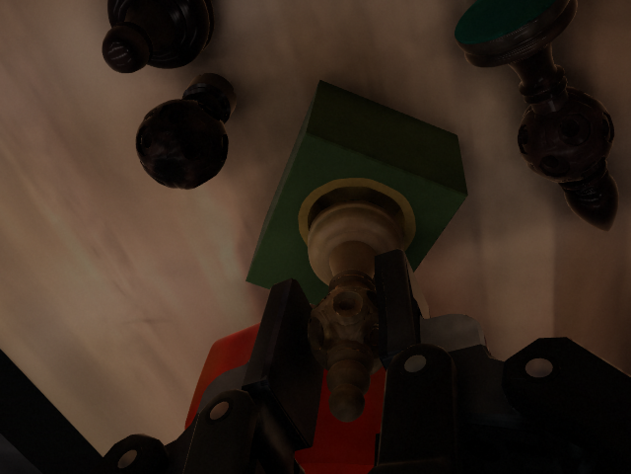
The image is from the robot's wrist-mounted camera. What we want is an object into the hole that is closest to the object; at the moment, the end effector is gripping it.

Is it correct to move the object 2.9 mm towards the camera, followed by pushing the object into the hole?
Not yet. Swing the object's tail end 10.1° away from the camera, pivoting on its leading end. Then make that move, and guide it straight in.
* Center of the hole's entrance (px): (356, 226)
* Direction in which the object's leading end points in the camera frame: [0.10, -0.49, 0.86]
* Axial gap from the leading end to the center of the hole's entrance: 3.4 mm
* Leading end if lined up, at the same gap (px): (355, 233)
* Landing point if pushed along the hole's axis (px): (356, 233)
